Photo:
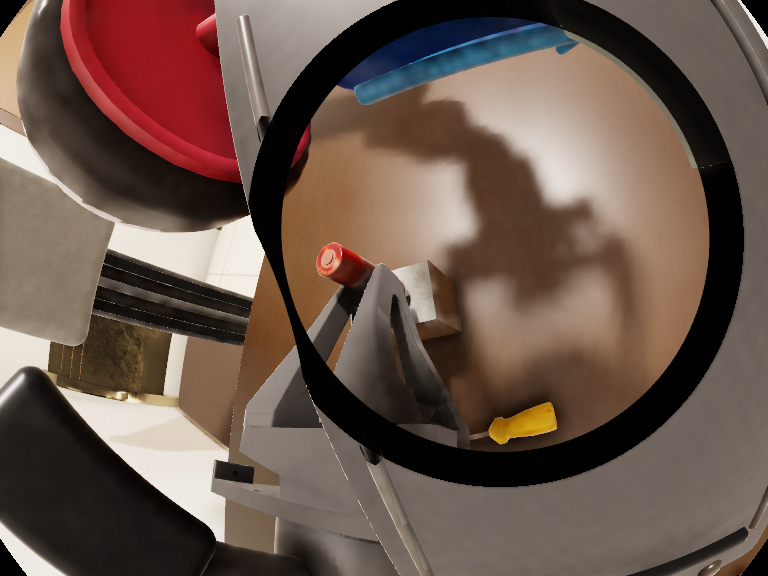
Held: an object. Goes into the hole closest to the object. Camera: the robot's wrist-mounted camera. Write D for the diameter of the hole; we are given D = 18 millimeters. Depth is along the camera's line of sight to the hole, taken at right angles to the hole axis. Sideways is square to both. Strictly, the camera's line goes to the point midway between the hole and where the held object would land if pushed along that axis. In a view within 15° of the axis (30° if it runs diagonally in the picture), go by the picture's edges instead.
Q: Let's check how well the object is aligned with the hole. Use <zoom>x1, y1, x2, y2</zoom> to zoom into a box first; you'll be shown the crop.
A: <zoom>310, 230, 440, 360</zoom>
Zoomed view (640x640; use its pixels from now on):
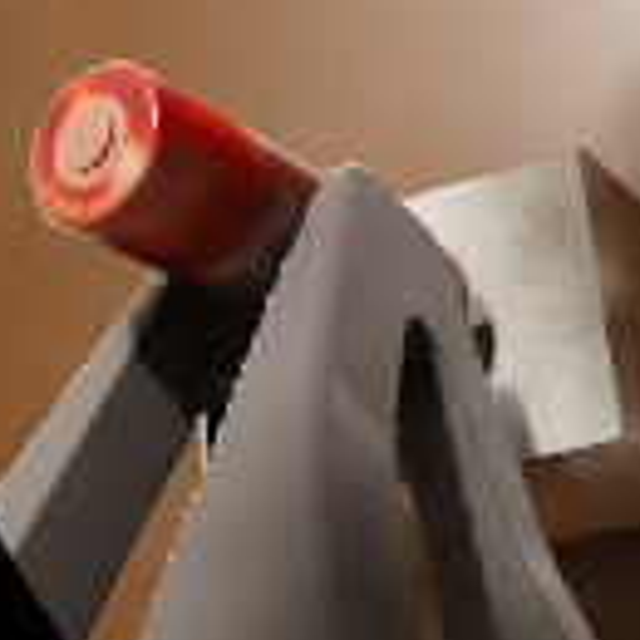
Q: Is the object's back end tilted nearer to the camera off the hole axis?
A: No
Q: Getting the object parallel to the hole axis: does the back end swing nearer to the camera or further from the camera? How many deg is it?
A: Nearer, 4°
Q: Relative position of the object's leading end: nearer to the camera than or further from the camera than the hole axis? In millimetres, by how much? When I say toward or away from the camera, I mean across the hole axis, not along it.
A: 0 mm
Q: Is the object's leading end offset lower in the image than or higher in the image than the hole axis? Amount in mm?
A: Higher, 4 mm
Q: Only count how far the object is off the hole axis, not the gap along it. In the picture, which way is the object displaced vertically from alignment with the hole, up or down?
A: Up
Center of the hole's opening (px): (417, 352)
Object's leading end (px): (412, 307)
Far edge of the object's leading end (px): (363, 282)
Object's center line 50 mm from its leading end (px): (83, 138)
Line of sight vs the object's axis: 35°
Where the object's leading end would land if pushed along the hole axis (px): (436, 320)
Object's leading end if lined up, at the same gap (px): (392, 339)
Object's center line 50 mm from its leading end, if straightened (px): (111, 145)
